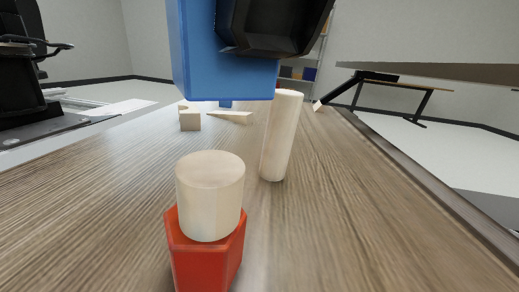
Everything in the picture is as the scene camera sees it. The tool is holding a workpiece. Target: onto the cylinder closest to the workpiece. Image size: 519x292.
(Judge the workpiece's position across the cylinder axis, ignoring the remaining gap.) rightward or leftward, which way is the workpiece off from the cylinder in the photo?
rightward
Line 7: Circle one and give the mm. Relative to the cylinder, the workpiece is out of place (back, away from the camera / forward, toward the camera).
Back, away from the camera, 1.2 mm
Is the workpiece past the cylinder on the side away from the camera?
Yes
